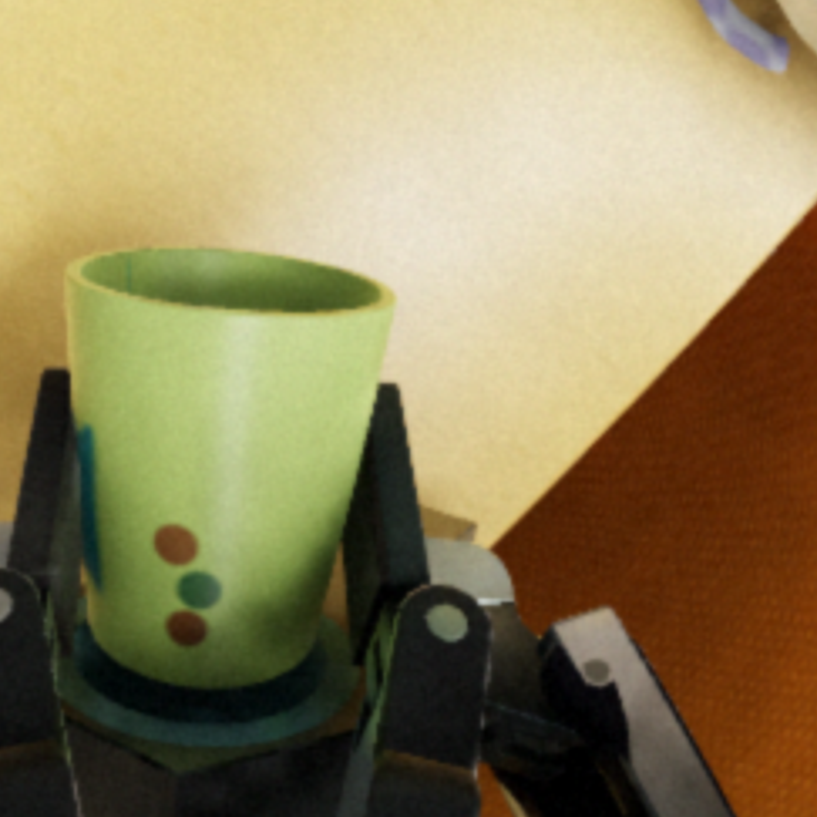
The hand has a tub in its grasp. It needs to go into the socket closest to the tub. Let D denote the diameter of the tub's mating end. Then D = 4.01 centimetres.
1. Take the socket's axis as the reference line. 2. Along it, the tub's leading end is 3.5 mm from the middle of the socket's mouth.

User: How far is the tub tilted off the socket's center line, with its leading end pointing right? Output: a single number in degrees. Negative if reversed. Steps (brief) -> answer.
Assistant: Leading end at [202, 624]
50 mm back along its center line: [228, 314]
If it were straight, that would be at [226, 310]
The difference has a component of 2.0 px right
At about 7.26 px/mm, that's 2.0 / 7.26 = 0.3 mm
Its rear end leans asin(0.3 / 50) = 0° that way
Answer: 0
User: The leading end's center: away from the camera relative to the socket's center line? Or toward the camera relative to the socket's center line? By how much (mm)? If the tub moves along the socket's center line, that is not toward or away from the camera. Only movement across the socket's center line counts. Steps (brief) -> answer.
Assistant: Leading end at [202, 624], socket at [199, 649]
Gap along the axis ≈ 3.5 mm
Pushed straight in, it lands at [201, 642]
Its miss has a component of 6.3 px away from the camera
Scale that way ≈ 3.2 px/mm
Offset = 6.3 / 3.2 = 2.0 mm
Answer: Away, 2.0 mm
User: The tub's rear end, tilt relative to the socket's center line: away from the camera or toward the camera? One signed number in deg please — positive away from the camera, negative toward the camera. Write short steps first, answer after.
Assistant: If it were straight, the tub would be seen about 60° from end-on
It's seen about 57° from end-on
Its rear end leans 60 - 57 = 3° toward the camera, so its leading end points away from the camera
Answer: -3
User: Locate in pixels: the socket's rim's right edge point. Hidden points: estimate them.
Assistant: [327, 658]
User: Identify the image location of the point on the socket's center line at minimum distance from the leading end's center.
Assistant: [201, 630]
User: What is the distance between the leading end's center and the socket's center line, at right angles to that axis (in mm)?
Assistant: 2.0 mm
